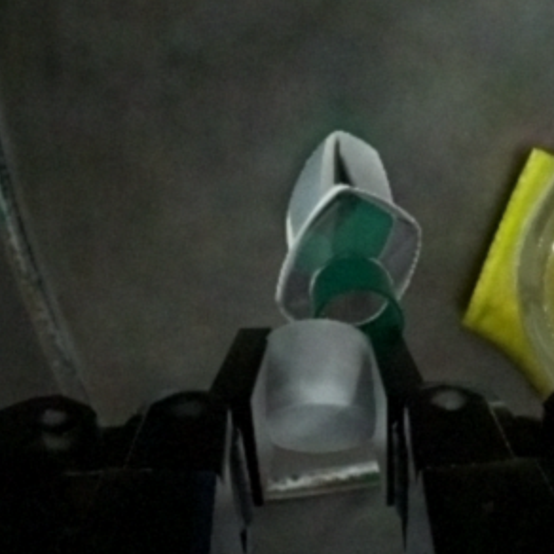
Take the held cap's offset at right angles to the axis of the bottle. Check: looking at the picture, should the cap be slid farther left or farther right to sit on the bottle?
Farther right
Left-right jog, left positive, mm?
-9.5 mm
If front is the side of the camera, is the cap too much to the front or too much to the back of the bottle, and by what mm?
Too much to the back, 1.1 mm.
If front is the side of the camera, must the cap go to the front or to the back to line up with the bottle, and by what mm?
To the front, 1.1 mm.
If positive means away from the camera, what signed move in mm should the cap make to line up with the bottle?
-1.1 mm
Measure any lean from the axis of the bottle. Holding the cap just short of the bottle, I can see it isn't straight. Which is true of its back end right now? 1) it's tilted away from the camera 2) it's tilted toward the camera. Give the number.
1
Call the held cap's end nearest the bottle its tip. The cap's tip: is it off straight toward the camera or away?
Toward, by 22.8°.
